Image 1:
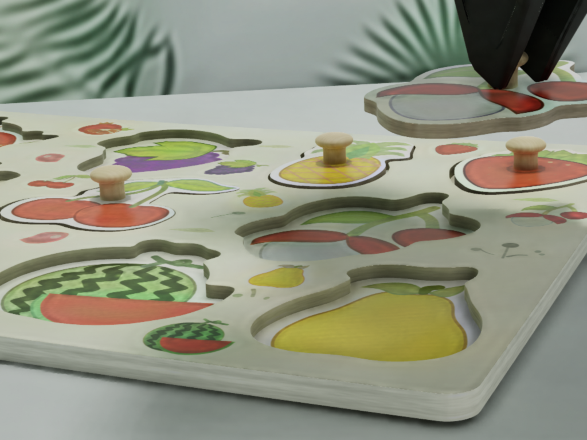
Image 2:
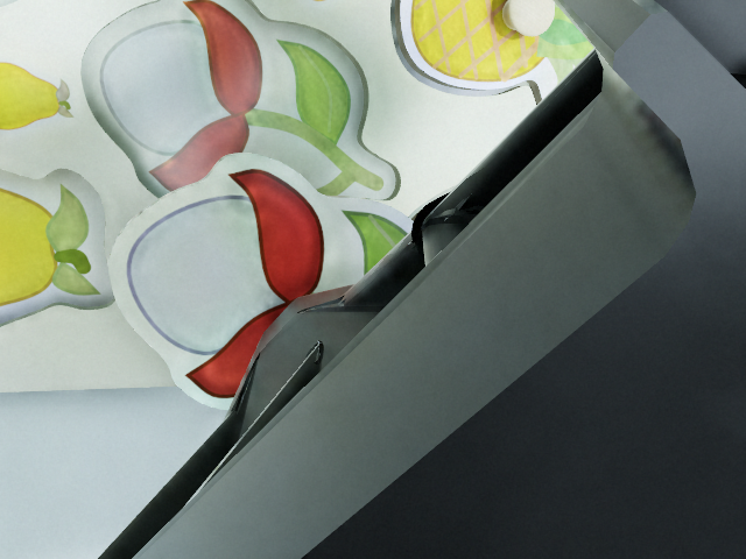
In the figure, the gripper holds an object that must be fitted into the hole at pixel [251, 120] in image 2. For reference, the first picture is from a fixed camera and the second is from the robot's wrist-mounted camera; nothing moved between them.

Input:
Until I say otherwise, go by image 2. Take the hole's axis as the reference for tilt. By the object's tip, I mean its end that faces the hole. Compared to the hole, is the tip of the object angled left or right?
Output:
Right.

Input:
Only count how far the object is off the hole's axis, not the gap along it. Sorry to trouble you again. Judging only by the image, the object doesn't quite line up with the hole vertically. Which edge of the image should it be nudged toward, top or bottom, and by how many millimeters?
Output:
Top, 37.7 mm

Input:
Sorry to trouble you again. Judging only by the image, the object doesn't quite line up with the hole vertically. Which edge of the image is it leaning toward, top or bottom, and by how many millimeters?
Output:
Bottom, 37.7 mm

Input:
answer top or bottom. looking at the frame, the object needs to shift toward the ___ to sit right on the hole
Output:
top

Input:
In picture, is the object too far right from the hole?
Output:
Yes
